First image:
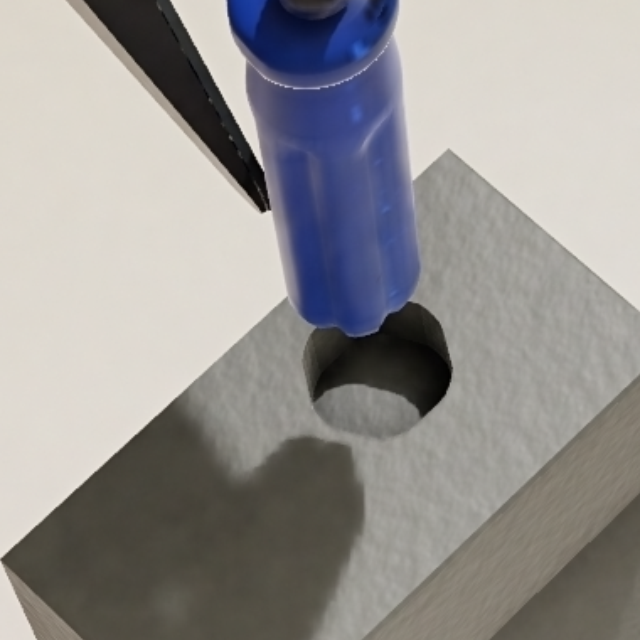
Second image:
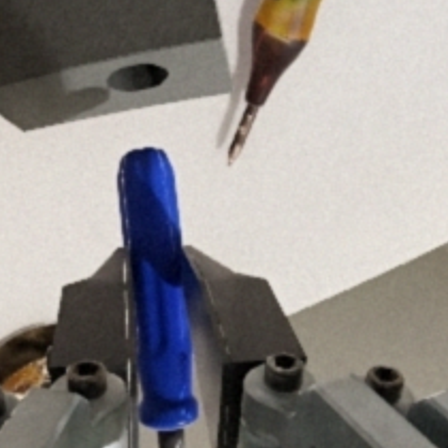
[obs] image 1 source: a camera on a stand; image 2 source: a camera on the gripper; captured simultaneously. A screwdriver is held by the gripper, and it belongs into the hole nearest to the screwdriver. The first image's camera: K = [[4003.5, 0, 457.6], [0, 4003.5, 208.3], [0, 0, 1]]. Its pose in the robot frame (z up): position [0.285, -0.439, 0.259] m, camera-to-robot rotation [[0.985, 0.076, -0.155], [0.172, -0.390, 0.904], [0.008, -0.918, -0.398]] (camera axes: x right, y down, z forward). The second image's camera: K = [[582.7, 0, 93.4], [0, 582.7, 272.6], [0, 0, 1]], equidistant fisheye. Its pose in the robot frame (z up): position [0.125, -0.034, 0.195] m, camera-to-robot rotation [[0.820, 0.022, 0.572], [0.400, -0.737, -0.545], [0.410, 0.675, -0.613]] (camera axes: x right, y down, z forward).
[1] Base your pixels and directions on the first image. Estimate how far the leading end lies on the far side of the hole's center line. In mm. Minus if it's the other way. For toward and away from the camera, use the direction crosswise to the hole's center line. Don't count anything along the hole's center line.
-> -1

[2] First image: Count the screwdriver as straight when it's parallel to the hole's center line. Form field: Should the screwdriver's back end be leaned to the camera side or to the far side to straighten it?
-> The back end should be leaned 3° to the far side.

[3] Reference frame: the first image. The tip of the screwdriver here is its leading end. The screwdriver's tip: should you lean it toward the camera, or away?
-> toward

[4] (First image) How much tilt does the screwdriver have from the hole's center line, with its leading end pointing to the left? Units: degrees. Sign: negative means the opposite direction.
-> +1

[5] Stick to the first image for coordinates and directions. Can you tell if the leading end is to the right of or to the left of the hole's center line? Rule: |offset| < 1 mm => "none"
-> none

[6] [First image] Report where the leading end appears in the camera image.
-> [354, 288]

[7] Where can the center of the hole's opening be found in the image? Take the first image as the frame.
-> [376, 365]

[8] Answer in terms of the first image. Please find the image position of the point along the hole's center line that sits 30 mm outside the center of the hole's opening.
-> [348, 234]

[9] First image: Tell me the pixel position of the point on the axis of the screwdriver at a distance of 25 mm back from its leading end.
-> [338, 183]

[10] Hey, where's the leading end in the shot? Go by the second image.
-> [142, 150]

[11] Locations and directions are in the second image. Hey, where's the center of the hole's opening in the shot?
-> [137, 78]

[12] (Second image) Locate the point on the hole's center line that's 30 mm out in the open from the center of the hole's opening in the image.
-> [150, 191]

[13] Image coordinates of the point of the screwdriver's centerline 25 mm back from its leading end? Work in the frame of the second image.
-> [153, 252]

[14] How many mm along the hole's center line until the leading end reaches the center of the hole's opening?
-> 20 mm

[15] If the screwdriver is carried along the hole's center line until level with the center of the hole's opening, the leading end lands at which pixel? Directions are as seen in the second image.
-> [134, 79]

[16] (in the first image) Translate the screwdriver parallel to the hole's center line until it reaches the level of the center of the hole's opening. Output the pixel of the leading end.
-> [372, 371]

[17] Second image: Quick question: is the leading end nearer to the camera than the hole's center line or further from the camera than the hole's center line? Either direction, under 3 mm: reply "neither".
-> neither

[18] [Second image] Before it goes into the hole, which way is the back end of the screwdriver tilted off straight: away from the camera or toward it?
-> The back end is tilted 4° away from the camera.

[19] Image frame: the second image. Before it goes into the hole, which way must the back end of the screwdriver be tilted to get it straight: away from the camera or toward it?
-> The back end must be tilted 4° toward the camera.
